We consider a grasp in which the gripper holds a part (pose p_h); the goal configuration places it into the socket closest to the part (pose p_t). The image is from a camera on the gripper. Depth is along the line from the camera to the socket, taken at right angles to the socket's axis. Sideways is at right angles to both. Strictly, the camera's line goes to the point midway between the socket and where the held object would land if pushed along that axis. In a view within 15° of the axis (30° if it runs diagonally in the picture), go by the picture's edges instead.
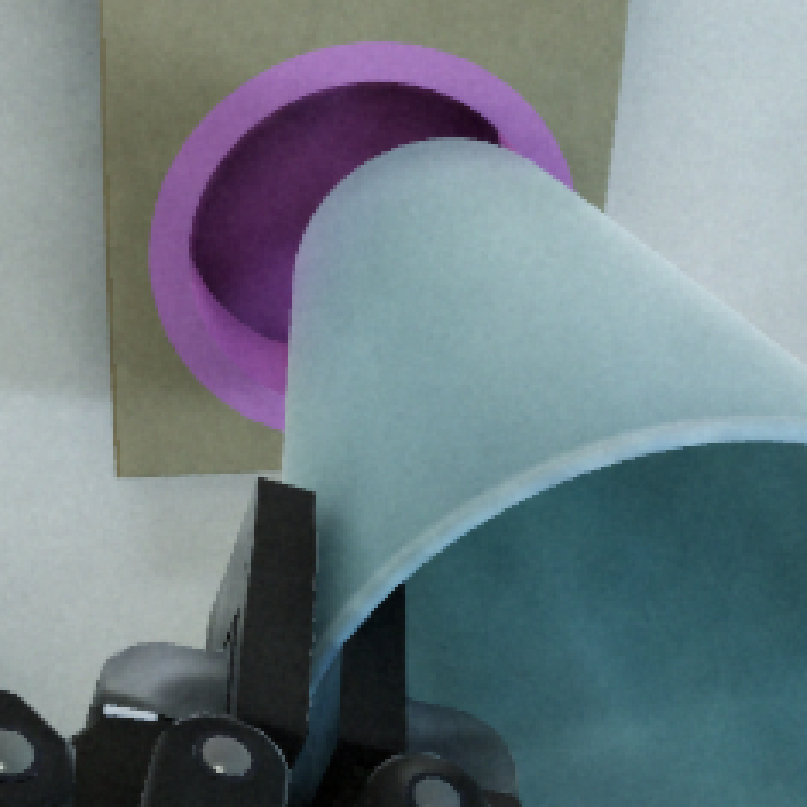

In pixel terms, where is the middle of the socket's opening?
[368, 253]

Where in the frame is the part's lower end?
[439, 273]

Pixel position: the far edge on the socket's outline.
[434, 391]

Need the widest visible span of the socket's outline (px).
357

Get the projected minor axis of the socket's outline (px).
321

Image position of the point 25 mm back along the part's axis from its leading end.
[468, 334]

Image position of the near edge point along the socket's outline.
[293, 100]

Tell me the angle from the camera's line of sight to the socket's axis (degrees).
25

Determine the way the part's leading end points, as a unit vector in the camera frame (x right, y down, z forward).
[-0.12, -0.53, 0.84]

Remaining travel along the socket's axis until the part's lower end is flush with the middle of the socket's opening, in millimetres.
2.2 mm

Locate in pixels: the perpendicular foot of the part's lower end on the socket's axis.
[370, 258]

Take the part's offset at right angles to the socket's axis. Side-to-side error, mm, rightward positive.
10.4 mm

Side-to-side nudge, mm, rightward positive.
-10.4 mm

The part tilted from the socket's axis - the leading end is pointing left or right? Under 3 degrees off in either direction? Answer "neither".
neither

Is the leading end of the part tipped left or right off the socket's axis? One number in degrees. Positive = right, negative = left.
1

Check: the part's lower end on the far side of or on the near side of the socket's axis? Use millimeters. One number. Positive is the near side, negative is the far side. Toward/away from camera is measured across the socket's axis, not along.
-8.9

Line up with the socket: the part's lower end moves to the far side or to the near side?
Near side

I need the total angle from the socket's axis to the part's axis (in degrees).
1

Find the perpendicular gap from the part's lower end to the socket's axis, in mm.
13.7
